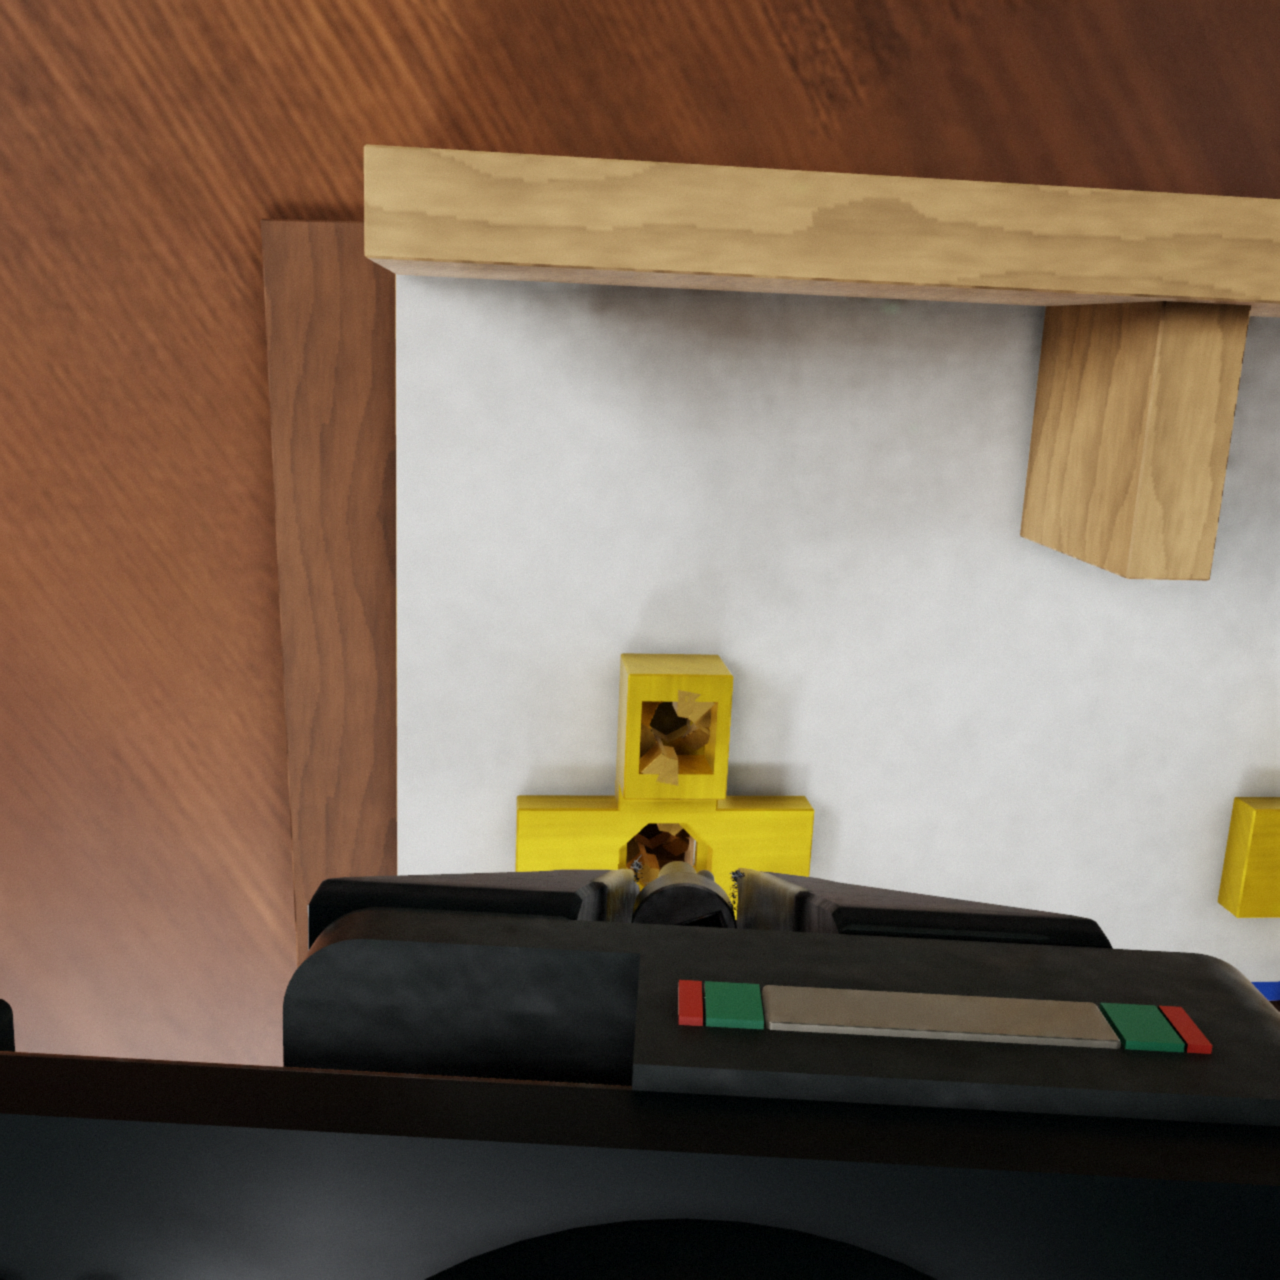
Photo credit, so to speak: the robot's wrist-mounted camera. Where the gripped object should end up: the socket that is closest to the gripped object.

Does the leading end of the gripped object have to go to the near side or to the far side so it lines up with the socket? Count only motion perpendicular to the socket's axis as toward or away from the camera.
Far side
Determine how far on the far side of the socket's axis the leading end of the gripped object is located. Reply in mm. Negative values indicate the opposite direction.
-5.5
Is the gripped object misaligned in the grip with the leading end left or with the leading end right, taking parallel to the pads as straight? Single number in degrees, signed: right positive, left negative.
-2.7
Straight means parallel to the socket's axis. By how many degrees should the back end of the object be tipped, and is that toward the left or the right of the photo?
5.2°, toward the right.
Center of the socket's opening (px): [665, 867]
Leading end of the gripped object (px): [677, 875]
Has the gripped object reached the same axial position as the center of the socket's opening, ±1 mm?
No
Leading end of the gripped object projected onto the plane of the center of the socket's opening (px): [663, 834]
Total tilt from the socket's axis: 5.3 degrees
